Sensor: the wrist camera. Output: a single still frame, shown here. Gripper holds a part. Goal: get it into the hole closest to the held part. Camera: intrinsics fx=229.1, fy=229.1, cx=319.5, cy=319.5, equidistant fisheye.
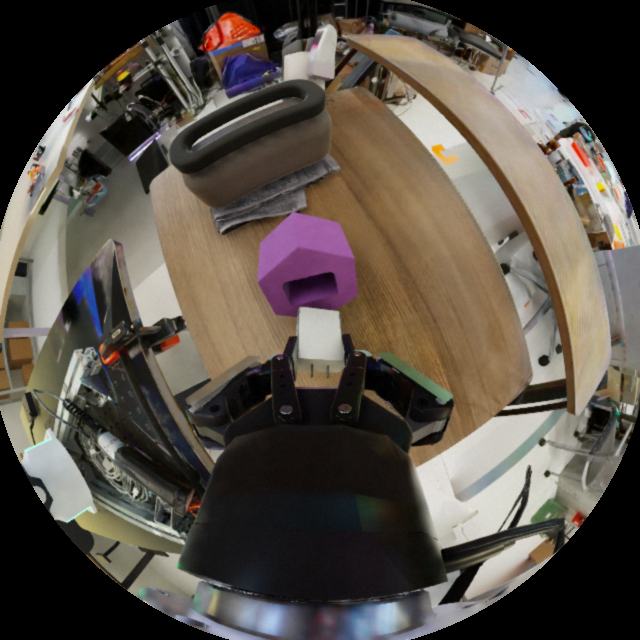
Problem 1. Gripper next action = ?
Tilt the part's back end 7.8° to the right, pivoting on its leading end. Roll it 19.0° anticlockwise, as seen from its back end. Move the part 2 mm to the left and 29 mm nearer to the camera. Then guide it straight in.
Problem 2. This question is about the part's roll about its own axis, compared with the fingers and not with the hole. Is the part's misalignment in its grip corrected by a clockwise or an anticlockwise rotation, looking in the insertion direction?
Anticlockwise
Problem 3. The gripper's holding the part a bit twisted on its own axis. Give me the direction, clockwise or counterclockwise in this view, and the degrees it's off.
Clockwise, 11.1°
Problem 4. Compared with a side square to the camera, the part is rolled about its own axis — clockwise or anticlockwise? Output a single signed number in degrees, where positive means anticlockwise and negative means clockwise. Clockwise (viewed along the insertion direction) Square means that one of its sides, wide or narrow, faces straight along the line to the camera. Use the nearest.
-8.8
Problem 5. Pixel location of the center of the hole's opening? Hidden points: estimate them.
[311, 289]
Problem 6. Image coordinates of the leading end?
[318, 316]
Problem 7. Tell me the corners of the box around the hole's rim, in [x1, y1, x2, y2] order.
[280, 270, 338, 306]
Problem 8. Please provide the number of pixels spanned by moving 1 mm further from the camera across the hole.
0.9
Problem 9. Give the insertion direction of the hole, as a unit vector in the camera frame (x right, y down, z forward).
[-0.15, -0.79, 0.59]
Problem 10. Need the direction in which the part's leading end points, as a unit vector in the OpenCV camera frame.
[-0.01, -0.80, 0.59]
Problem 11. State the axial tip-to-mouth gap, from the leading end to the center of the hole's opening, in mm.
7 mm
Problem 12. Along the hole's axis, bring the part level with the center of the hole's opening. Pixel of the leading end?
[317, 310]
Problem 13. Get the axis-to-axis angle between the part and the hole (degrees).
7.8°
